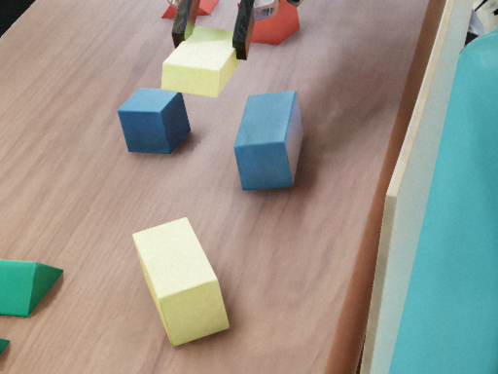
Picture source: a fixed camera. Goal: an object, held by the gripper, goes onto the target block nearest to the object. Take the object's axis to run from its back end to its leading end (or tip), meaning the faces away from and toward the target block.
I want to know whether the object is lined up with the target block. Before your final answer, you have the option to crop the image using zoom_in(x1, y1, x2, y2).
zoom_in(80, 0, 370, 290)
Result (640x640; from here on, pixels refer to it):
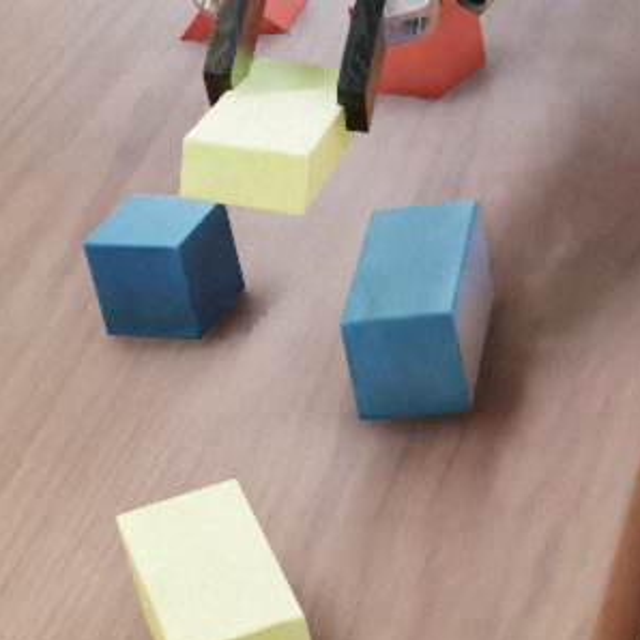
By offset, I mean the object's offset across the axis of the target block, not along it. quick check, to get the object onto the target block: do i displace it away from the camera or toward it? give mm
away from the camera, 2.9 mm
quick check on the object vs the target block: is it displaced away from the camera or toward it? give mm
toward the camera, 2.9 mm
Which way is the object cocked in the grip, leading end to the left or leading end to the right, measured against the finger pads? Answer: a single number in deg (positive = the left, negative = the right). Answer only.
0
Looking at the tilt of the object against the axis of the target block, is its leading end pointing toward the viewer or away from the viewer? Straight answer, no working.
Toward
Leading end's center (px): (276, 160)
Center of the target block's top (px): (410, 258)
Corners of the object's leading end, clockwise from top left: (252, 110), (362, 126), (304, 216), (178, 198)
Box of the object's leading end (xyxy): [178, 110, 362, 216]
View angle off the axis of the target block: 63 degrees
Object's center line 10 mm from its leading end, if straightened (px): (268, 123)
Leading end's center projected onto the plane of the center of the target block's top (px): (305, 286)
